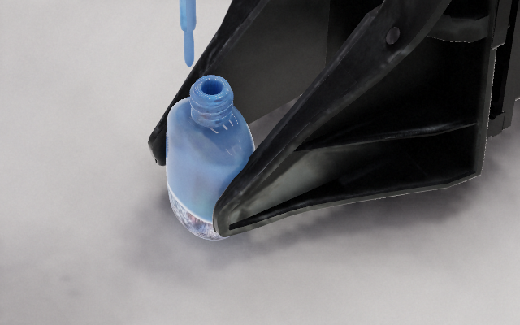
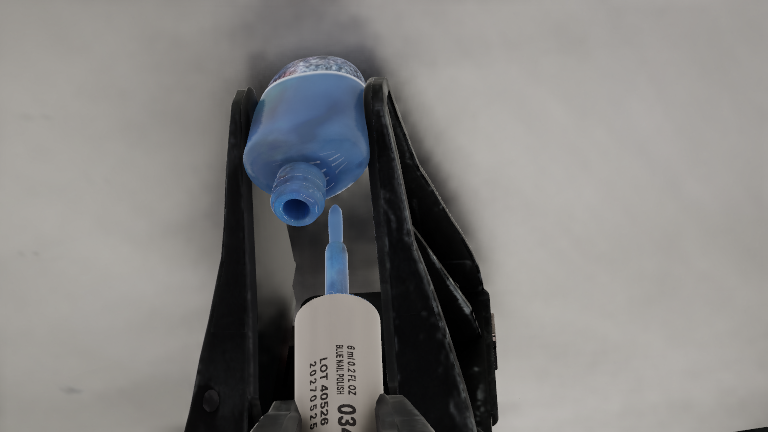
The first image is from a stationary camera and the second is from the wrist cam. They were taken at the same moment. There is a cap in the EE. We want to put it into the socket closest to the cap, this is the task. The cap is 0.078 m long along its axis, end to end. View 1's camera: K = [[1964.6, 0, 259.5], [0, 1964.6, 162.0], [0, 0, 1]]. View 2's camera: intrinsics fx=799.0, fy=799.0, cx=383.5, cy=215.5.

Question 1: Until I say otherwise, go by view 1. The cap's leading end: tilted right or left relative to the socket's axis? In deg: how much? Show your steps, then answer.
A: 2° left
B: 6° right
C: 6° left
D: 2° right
Leading end at [189, 65]
20 mm back along its center line: [187, 9]
If it were straight, that would be at [189, 13]
The difference has a component of 2.4 px left
At about 3.51 px/mm, that's 2.4 / 3.51 = 0.7 mm
Its rear end leans asin(0.7 / 20) = 2° that way, so its leading end points right
Answer: D
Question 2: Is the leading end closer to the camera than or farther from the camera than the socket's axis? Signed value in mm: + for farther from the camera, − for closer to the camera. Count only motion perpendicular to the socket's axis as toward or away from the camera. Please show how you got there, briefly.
View 1: leading end at [189, 65], socket at [211, 87]
View 2: leading end at [335, 206], socket at [296, 209]
Let g be the gap along the axis, d the offset away from view 1's camera, and s the offset to the right in view 1
s ≈ -6.6 mm
In view 1 it looks 6.2 mm out along the axis: 0.74 g + 0.68 d + 0.01 s = 6.2
In view 2 it looks 8.6 mm across the axis (right is positive): 0.97 d - 0.24 s = 8.6
Solving: g = 1.8 mm, d = 7.2 mm
Answer: +7.2
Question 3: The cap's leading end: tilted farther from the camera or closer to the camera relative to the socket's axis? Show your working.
If it were straight, the cap would be seen about 48° from end-on
It's seen about 53° from end-on
Its rear end leans 53 - 48 = 5° farther from the camera, so its leading end points closer to the camera
Answer: Closer
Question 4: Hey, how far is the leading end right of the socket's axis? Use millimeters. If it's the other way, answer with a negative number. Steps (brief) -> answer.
Leading end at [189, 65], socket at [211, 87]
Gap along the axis ≈ 1.9 mm
Pushed straight in, it lands at [189, 70]
Its miss has a component of 22.7 px left
Scale that way ≈ 3.44 px/mm
Offset = 22.7 / 3.44 = 6.6 mm
Answer: -6.6
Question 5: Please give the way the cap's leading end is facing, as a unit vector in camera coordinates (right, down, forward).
[0.00, 0.77, 0.64]
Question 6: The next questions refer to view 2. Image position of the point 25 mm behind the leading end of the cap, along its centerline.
[336, 287]
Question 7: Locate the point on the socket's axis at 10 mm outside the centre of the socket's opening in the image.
[290, 239]
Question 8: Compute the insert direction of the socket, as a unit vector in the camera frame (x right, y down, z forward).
[0.03, -0.66, 0.75]
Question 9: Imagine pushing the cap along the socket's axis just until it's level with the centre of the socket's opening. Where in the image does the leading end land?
[335, 201]
